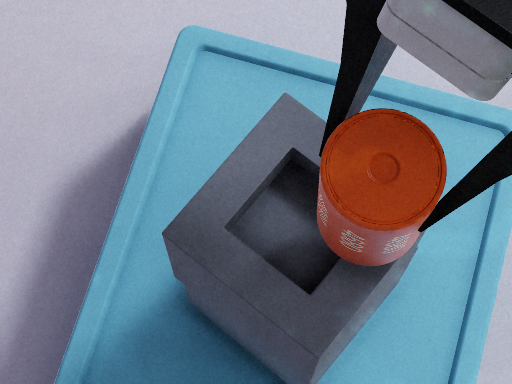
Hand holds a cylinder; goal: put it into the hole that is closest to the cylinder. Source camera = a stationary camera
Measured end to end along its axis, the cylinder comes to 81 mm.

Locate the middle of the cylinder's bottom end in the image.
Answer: (369, 214)
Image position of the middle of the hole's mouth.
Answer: (301, 219)
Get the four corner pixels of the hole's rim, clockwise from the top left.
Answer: (292, 146), (378, 211), (310, 296), (222, 227)
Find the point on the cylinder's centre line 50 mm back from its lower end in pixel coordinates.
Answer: (377, 187)
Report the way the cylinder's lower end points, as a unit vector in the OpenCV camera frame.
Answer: [0.04, 0.23, 0.97]
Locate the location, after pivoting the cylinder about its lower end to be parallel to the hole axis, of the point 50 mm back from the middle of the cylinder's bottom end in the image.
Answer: (382, 177)
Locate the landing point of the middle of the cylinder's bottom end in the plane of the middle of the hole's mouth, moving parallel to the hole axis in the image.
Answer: (366, 221)
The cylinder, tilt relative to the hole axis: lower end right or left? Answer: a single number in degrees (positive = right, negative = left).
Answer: 1
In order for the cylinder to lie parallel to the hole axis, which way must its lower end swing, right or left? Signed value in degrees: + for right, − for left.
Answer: -1
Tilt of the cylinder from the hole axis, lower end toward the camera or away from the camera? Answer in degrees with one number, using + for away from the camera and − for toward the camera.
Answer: 6
